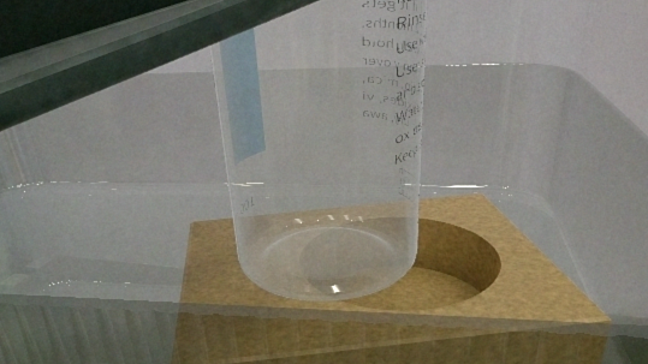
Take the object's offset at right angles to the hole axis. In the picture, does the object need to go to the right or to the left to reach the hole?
It needs to go to the right.
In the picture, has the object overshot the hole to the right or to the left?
It has overshot to the left.
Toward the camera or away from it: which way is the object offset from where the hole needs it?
Toward
